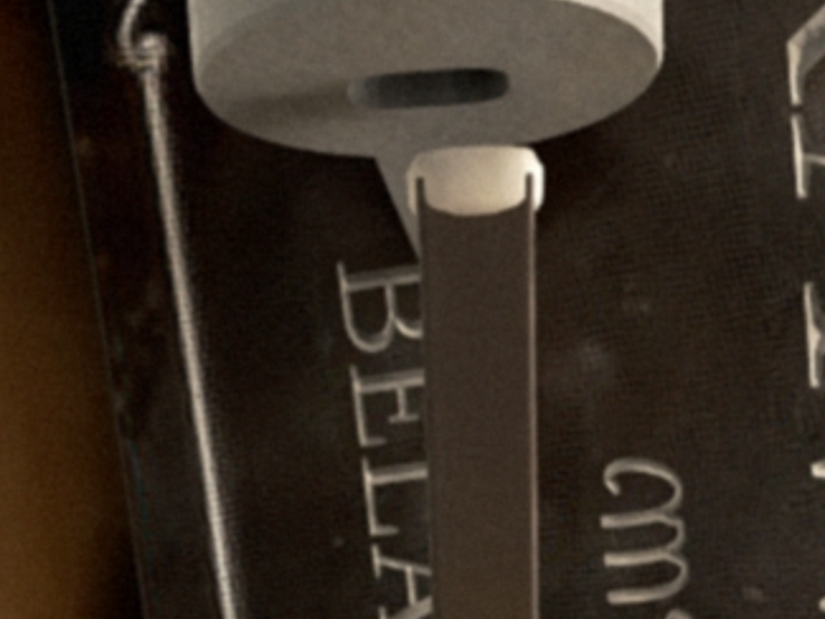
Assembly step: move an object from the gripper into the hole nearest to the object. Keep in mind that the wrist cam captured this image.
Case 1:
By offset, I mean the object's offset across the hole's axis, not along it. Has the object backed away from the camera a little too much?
No
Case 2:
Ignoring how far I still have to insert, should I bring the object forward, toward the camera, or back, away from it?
I should bring it back.
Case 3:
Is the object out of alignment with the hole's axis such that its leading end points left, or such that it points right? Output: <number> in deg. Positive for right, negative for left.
1.1
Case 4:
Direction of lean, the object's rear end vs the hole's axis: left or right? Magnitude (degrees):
Left, 1.1°
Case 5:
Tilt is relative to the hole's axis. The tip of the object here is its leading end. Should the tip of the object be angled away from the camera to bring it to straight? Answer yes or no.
yes
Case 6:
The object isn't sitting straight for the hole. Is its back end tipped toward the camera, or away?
Away
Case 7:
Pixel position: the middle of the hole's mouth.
(428, 89)
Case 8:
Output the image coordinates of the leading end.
(474, 150)
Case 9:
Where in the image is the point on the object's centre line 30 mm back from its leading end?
(484, 574)
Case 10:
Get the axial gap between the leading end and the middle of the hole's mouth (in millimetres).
4.7 mm
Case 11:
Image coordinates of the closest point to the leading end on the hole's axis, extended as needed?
(432, 159)
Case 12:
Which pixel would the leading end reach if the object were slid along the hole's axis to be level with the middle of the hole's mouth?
(470, 78)
